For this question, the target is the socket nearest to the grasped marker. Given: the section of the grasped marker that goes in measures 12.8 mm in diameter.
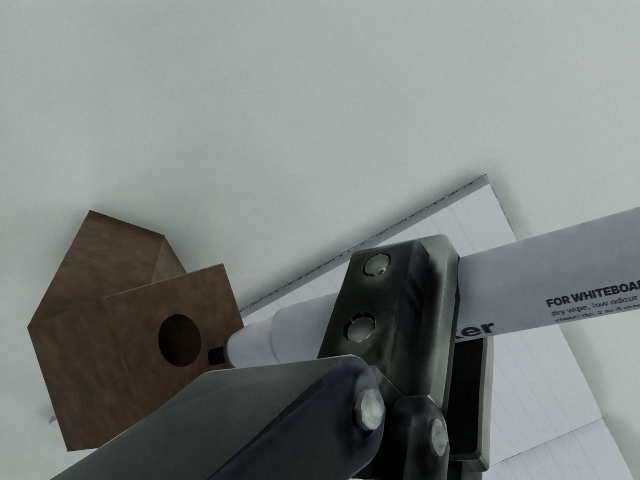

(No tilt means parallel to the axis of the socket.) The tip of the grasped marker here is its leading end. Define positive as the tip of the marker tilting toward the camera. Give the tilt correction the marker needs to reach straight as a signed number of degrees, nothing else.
-6

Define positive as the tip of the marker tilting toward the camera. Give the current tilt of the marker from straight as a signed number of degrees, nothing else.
6

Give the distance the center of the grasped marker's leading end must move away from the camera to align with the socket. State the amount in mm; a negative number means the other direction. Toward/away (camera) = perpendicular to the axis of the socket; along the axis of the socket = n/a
-7.5

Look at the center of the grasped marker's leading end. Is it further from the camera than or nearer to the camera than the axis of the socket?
Further

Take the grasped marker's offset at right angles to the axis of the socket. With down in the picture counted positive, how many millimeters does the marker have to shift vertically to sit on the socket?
-6.5 mm

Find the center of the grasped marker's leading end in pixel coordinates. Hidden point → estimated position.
(209, 358)

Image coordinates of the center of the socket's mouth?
(180, 340)

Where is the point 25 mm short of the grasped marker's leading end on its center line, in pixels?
(283, 340)

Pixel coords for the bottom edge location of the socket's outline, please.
(186, 366)

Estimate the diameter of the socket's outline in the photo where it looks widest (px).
53

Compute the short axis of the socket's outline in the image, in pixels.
42

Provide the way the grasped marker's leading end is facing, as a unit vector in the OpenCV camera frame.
[-0.84, 0.28, 0.48]

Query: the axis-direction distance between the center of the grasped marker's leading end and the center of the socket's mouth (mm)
0.9

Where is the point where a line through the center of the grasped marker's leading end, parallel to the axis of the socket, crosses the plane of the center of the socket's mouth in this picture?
(207, 358)
